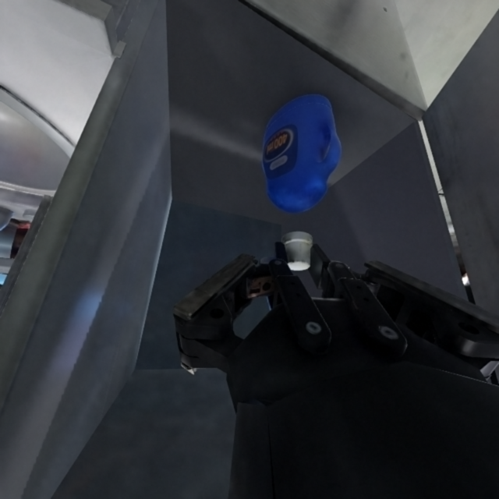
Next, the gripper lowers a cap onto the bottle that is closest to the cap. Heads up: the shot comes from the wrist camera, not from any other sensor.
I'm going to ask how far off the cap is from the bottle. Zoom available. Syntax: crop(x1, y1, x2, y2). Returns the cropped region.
crop(250, 190, 350, 290)
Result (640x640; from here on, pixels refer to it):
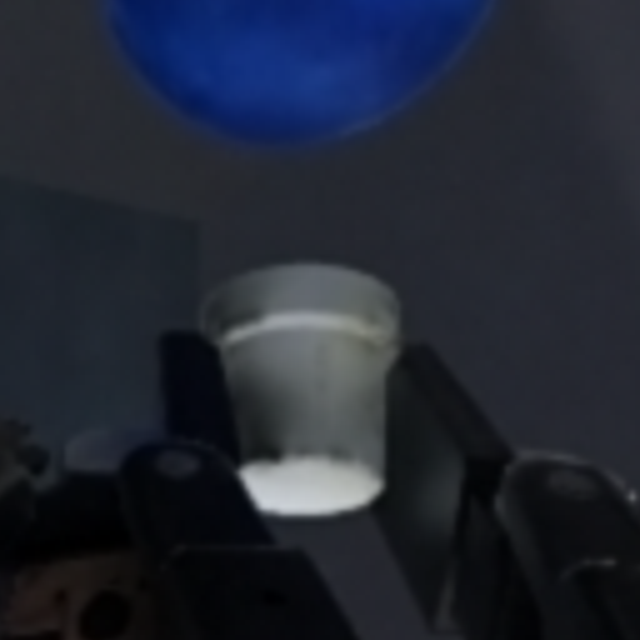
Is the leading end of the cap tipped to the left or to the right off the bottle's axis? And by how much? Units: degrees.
0°
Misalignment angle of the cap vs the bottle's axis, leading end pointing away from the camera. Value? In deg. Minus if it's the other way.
+7
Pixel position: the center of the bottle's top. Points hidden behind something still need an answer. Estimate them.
(310, 122)
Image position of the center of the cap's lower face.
(297, 312)
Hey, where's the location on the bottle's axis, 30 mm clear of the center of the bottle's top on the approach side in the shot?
(315, 324)
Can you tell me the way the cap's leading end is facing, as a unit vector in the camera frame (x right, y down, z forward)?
[0.08, -0.90, 0.43]
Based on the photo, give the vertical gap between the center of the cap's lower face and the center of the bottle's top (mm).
28.3
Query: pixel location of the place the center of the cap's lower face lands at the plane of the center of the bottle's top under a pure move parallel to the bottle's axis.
(293, 122)
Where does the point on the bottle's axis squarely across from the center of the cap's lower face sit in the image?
(315, 312)
